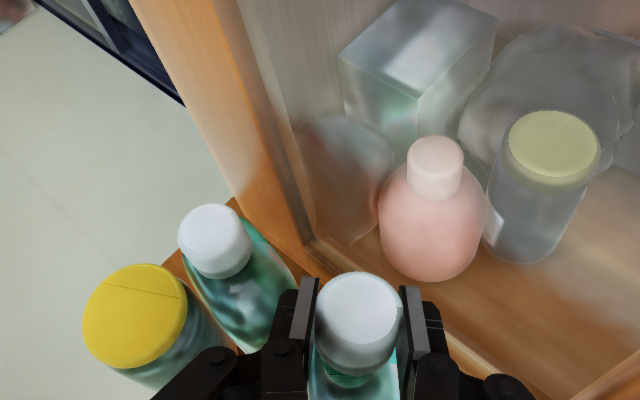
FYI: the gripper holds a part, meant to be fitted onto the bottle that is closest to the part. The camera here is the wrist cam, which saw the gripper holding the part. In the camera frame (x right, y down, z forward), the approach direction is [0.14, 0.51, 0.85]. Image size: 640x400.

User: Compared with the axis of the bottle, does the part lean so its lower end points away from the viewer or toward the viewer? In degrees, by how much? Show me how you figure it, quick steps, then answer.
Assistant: Lower end at (354, 334)
20 mm back along its center line: (359, 312)
If it were straight, that would be at (349, 317)
The difference has a component of 1.5 px away from the viewer
At about 2.81 px/mm, that's 1.5 / 2.81 = 0.5 mm
Its upper end leans asin(0.5 / 20) = 1° that way, so its lower end points toward the viewer
Final answer: 1° toward
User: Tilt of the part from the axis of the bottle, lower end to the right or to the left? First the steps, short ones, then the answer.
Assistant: Lower end at (354, 334)
20 mm back along its center line: (359, 312)
If it were straight, that would be at (349, 317)
The difference has a component of 10.0 px to the right
At about 2.9 px/mm, that's 10.0 / 2.9 = 3.4 mm
Its upper end leans asin(3.4 / 20) = 10° that way, so its lower end points to the left
Final answer: Left
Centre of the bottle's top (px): (345, 346)
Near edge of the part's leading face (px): (368, 374)
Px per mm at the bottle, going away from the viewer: 2.5
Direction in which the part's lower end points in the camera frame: [-0.02, 0.58, 0.81]
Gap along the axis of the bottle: 14.3 mm
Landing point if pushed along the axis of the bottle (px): (357, 344)
